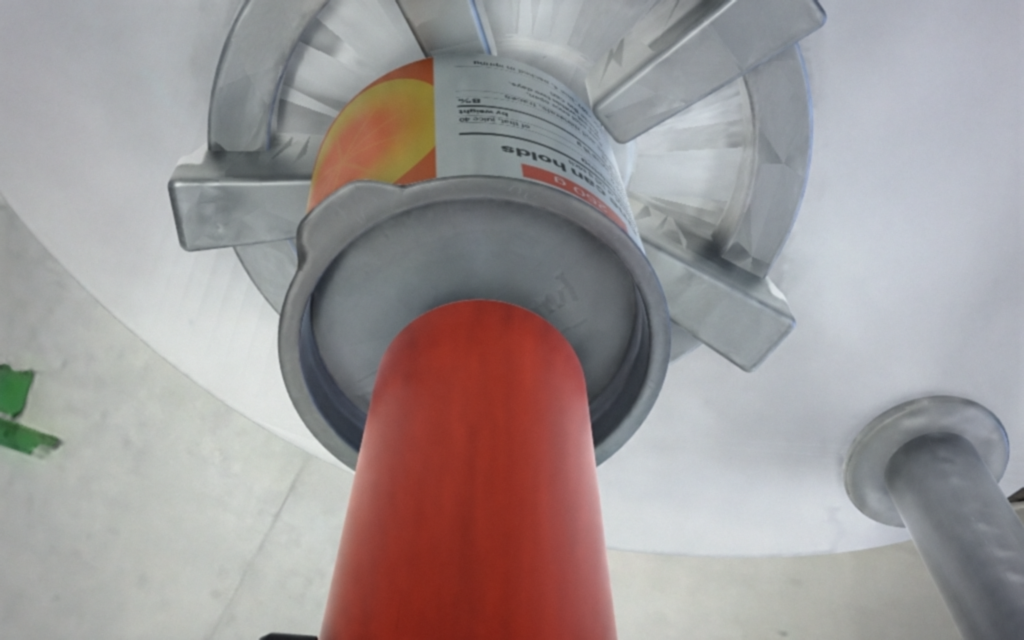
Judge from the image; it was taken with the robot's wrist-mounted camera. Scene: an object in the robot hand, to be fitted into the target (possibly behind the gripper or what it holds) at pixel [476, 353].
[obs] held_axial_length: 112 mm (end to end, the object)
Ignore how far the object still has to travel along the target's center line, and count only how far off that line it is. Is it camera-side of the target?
No.
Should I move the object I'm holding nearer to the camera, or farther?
I should move it nearer.
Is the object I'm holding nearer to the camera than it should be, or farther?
It's farther than it should be.
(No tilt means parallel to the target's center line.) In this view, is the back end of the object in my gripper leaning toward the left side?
Yes
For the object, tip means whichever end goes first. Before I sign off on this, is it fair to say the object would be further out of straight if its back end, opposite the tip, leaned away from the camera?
No
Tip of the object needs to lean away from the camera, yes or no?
No
